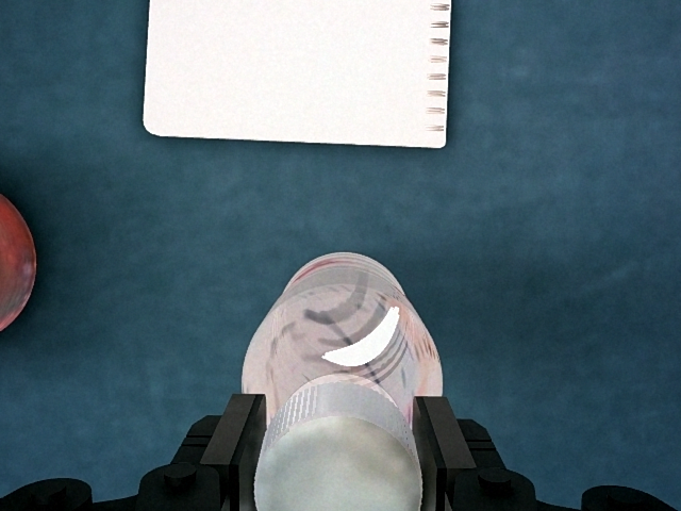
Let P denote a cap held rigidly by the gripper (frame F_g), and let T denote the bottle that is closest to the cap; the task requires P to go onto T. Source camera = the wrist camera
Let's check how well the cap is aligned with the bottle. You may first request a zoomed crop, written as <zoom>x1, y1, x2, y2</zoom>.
<zoom>170, 201, 480, 511</zoom>
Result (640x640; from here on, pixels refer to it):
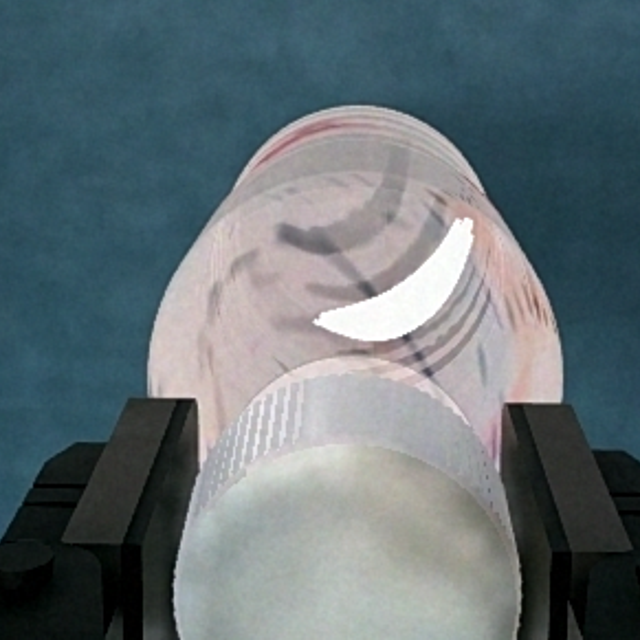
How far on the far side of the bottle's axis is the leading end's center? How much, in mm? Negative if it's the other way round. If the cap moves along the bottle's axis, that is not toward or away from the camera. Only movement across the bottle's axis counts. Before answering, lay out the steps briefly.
Leading end at [349, 524], bottle at [352, 489]
Gap along the axis ≈ 24.0 mm
Pushed straight on, it lands at [351, 452]
Its miss has a component of 36.9 px nearer to the camera
Scale that way ≈ 8.19 px/mm
Offset = 36.9 / 8.19 = 4.5 mm
=> -4.5
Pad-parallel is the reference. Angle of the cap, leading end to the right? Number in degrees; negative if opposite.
0
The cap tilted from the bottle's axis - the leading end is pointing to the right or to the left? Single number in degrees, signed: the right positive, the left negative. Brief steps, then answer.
Leading end at [349, 524]
10 mm back along its center line: [348, 568]
If it were straight, that would be at [348, 561]
The difference has a component of 0.3 px to the right
At about 10.38 px/mm, that's 0.3 / 10.38 = 0.0 mm
Its back end leans asin(0.0 / 10) = 0° that way
=> 0
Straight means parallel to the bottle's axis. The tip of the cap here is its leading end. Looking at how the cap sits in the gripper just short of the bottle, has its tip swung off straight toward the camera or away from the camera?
Its tip has swung 4° toward the camera.
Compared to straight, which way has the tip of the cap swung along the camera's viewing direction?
Toward the camera
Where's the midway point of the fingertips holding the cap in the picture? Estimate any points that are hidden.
[347, 512]
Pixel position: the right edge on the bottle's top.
[487, 492]
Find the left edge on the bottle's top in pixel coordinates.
[217, 485]
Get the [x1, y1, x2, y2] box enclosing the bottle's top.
[219, 358, 485, 618]
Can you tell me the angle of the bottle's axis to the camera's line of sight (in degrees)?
19 deg
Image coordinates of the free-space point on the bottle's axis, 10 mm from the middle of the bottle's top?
[351, 518]
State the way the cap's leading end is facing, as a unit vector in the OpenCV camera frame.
[0.01, -0.15, 0.99]
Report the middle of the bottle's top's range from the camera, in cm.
18.3 cm
